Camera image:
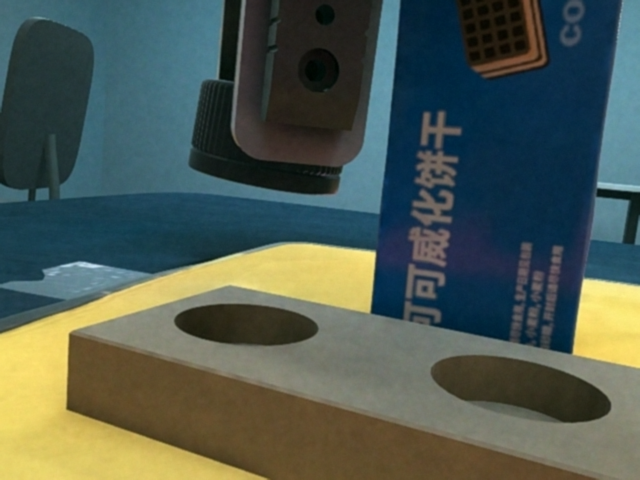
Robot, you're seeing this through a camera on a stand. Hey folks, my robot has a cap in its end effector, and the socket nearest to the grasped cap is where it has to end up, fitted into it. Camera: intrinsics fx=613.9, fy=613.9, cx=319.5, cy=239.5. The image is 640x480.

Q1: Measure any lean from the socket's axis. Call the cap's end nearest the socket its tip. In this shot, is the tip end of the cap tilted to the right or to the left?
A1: It's tilted to the left.
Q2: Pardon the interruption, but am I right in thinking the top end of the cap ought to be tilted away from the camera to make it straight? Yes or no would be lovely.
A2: Yes
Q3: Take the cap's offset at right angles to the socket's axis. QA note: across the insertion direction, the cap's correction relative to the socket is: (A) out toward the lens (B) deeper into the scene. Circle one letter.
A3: B
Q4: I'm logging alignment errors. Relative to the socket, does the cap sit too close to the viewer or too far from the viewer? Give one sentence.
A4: It sits too close to the viewer.
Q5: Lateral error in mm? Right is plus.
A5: 1.1 mm
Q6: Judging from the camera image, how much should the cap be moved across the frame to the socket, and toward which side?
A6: 1.1 mm toward the left
